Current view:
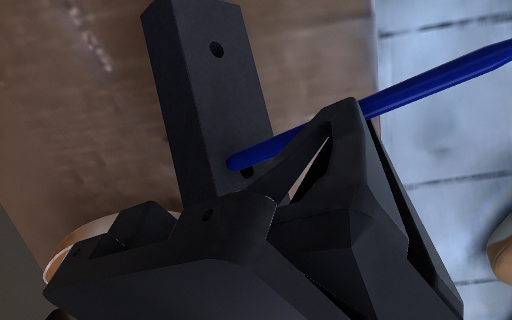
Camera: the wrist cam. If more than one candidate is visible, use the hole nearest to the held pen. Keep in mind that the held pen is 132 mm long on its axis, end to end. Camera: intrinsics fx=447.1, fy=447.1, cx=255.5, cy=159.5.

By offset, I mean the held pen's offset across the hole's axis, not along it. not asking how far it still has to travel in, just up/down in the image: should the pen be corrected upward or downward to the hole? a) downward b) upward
a
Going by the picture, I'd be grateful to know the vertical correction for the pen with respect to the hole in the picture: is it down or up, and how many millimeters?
Down, 5 mm
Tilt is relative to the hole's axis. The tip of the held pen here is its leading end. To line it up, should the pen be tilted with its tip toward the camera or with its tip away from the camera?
Tilt it 7° with its tip away from the camera.
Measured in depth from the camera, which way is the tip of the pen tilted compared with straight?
Toward the camera
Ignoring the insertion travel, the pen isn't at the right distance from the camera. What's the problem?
It's too close to the camera.
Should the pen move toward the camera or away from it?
away
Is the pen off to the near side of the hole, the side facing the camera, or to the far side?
near
